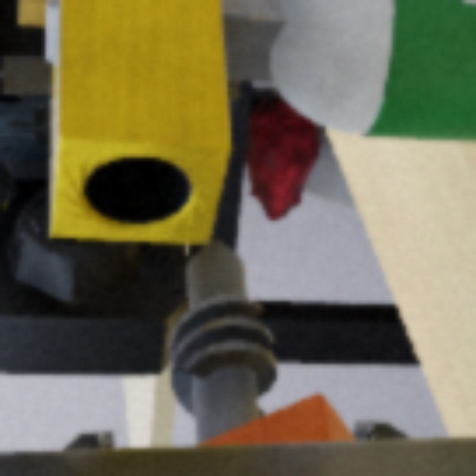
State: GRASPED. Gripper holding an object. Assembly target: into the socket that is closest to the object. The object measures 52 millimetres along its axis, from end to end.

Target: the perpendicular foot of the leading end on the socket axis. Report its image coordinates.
(138, 213)

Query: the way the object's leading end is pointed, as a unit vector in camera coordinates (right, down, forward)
[-0.08, -0.64, 0.76]

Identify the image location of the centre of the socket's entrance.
(137, 193)

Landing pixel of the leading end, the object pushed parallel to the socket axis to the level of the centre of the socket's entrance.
(212, 228)

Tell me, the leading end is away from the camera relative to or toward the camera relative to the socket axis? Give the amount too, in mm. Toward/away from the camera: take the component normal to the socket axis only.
away, 8 mm

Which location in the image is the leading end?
(214, 247)

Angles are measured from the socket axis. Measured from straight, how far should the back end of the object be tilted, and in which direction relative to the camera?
15°, away from the camera
